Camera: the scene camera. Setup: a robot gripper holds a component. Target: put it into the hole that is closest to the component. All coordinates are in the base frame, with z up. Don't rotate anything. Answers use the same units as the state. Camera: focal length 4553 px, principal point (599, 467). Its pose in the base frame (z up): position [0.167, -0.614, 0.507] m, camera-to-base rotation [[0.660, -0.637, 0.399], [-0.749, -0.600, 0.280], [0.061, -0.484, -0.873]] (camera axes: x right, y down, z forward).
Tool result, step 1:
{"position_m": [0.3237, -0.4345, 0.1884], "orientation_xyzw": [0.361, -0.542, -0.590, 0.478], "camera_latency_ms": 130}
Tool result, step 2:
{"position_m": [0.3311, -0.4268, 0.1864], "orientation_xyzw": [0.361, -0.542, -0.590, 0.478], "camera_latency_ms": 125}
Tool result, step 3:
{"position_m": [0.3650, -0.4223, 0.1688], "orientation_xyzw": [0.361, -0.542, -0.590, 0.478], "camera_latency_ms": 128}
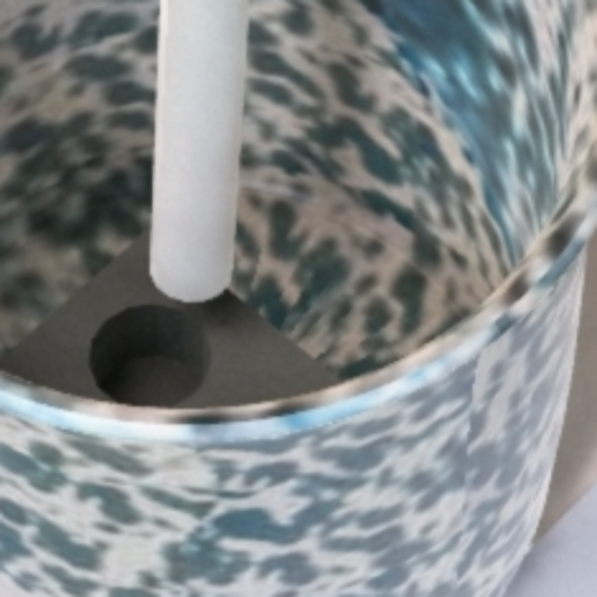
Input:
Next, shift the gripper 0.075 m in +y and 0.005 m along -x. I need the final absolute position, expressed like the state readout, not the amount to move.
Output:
[0.3600, -0.3473, 0.1688]
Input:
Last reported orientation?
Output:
[0.361, -0.542, -0.590, 0.478]
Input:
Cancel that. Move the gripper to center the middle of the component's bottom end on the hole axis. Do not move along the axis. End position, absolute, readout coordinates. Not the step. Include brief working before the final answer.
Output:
Now at [0.3650, -0.4223, 0.1688]
Move by [-0.0081, -0.0014, 0.0000]
x: 0.3650 - 0.0081 = 0.3569
y: -0.4223 - 0.0014 = -0.4237
z: 0.1688 + 0.0000 = 0.1688
So: [0.3569, -0.4237, 0.1688]
